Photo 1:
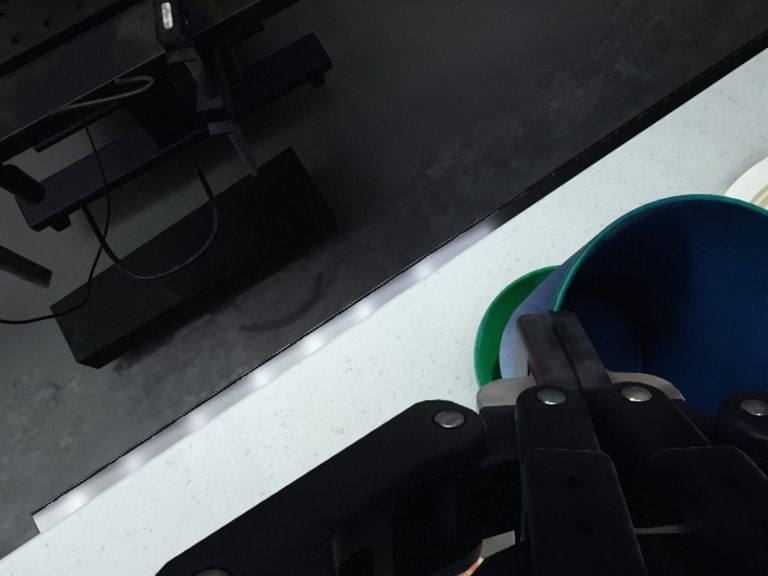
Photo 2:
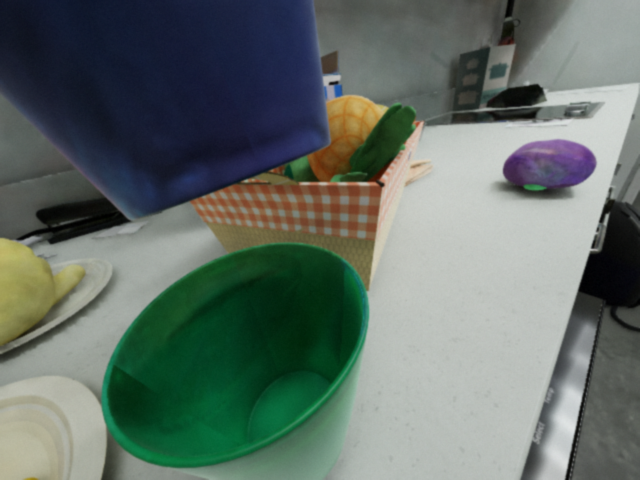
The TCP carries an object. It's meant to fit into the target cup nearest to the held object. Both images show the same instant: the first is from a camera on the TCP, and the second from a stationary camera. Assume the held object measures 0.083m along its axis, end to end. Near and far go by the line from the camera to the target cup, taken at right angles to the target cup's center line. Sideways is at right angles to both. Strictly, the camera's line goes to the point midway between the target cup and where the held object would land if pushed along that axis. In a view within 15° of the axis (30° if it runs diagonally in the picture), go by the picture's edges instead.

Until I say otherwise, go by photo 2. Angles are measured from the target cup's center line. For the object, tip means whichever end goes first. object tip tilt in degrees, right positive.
7
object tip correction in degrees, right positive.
-7
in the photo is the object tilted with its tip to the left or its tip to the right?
right
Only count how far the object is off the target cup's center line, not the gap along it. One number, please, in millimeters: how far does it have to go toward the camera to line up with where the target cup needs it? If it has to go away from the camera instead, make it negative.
+1.9 mm
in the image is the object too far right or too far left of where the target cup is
too far right
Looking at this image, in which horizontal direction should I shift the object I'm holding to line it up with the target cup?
To the left.
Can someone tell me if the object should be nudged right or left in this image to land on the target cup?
It should be nudged left.
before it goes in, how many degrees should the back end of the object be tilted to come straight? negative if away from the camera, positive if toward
+12°
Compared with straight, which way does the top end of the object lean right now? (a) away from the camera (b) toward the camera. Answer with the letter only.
a
